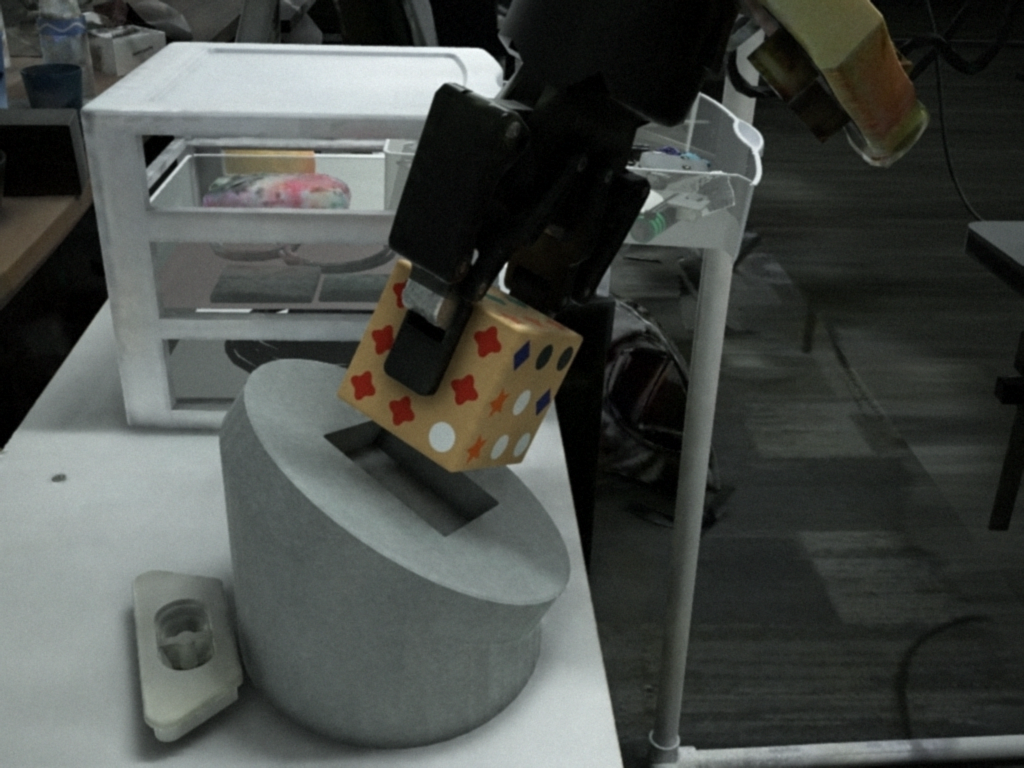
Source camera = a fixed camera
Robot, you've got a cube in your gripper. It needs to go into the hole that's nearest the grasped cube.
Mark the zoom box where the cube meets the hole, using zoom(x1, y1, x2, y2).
zoom(190, 220, 570, 600)
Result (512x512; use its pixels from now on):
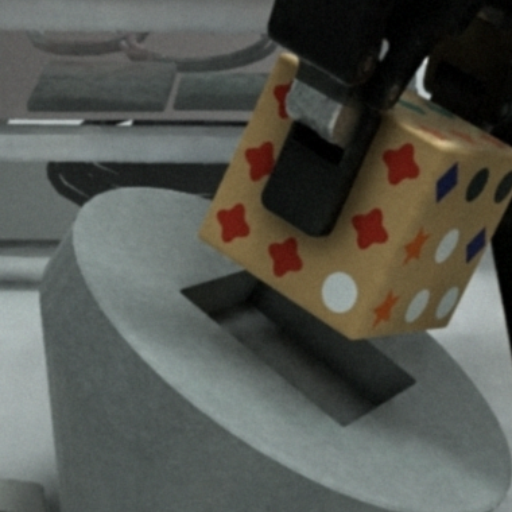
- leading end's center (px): (324, 285)
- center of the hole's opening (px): (304, 338)
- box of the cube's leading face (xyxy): [194, 236, 446, 342]
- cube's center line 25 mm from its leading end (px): (361, 209)
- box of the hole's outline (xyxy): [177, 261, 418, 428]
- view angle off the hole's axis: 67 deg
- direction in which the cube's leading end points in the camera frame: [-0.43, 0.88, 0.21]
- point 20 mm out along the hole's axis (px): (340, 285)
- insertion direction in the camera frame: [-0.55, 0.79, 0.28]
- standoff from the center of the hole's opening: 1.80 cm
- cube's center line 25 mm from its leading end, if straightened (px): (371, 216)
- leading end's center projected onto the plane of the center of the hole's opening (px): (292, 333)
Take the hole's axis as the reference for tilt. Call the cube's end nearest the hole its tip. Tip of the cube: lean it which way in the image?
Left
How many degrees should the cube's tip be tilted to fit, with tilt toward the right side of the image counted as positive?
-8°
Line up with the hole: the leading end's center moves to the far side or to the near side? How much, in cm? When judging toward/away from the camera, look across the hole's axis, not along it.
0.15 cm to the far side
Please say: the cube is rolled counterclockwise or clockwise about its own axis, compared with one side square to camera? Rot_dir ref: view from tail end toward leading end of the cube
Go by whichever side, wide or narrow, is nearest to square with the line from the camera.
clockwise
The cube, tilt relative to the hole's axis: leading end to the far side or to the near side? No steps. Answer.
near side
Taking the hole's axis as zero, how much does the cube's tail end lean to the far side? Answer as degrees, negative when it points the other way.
4
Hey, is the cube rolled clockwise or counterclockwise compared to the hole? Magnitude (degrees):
10 deg clockwise
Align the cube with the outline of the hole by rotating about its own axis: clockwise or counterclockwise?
counterclockwise
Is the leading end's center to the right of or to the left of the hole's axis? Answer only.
left
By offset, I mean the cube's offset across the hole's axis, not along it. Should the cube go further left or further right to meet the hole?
right
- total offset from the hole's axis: 0.40 cm
